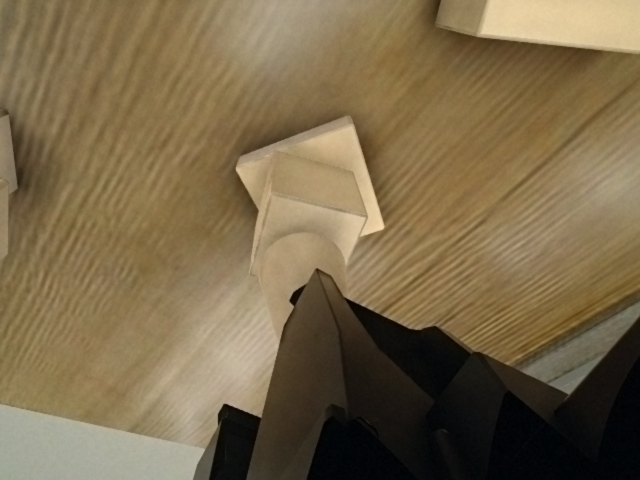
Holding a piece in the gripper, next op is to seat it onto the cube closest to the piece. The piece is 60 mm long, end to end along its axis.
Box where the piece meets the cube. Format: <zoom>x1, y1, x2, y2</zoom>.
<zoom>240, 130, 440, 330</zoom>
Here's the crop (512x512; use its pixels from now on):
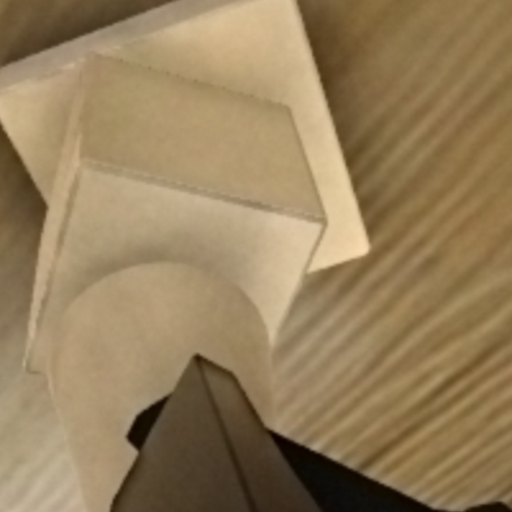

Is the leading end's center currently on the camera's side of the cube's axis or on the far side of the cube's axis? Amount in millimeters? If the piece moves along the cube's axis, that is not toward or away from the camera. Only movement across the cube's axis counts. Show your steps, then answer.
Leading end at (160, 362), cube at (170, 301)
Gap along the axis ≈ 9.4 mm
Pushed straight on, it lands at (157, 308)
Its miss has a component of 6.4 px away from the camera
Scale that way ≈ 6.67 px/mm
Offset = 6.4 / 6.67 = 1.0 mm
Answer: 1.0 mm to the far side

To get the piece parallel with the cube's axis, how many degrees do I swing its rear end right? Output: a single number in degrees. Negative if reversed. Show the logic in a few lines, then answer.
Leading end at (160, 362)
10 mm back along its center line: (170, 412)
If it were straight, that would be at (163, 429)
The difference has a component of 7.3 px right
At about 10.06 px/mm, that's 7.3 / 10.06 = 0.7 mm
Its rear end leans asin(0.7 / 10) = 4° that way, so its leading end points left
Answer: -4

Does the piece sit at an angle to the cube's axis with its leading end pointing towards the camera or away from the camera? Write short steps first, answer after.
If it were straight, the piece would be seen about 42° from end-on
It's seen about 30° from end-on
Its rear end leans 42 - 30 = 12° towards the camera, so its leading end points away from the camera
Answer: away
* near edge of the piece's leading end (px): (152, 260)
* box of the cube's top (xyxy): [20, 159, 335, 413]
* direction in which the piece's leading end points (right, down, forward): [-0.14, -0.42, 0.90]
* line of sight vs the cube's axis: 38°
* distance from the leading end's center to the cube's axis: 1.8 mm
